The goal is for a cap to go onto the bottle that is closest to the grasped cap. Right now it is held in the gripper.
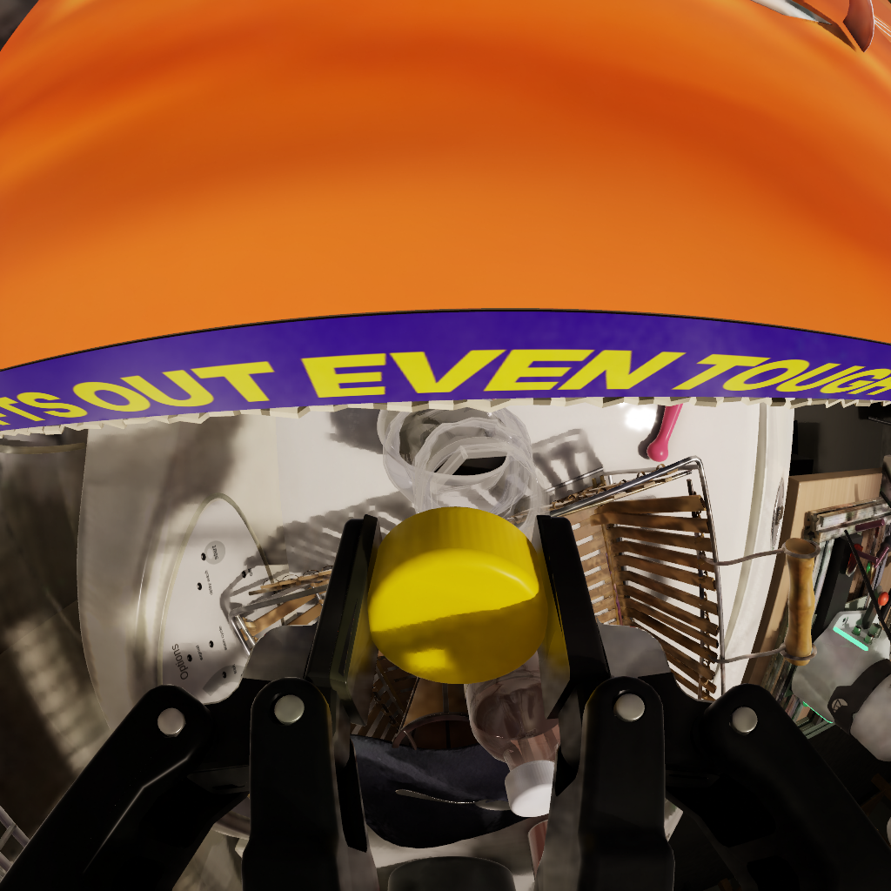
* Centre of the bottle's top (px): (491, 510)
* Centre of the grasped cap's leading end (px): (457, 577)
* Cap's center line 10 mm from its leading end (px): (457, 609)
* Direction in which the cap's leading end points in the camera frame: [0.03, -0.38, 0.92]
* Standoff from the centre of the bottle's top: 14 mm
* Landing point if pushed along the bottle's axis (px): (454, 552)
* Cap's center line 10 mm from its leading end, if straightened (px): (460, 599)
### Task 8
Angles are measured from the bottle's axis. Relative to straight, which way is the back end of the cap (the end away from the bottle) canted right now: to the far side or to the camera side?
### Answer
Far side
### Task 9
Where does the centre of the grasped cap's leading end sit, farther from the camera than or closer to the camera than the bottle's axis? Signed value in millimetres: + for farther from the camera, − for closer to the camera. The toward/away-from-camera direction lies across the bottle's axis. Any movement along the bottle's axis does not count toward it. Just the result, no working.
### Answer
8
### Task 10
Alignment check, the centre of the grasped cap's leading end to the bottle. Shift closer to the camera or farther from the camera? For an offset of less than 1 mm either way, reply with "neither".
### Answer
Closer
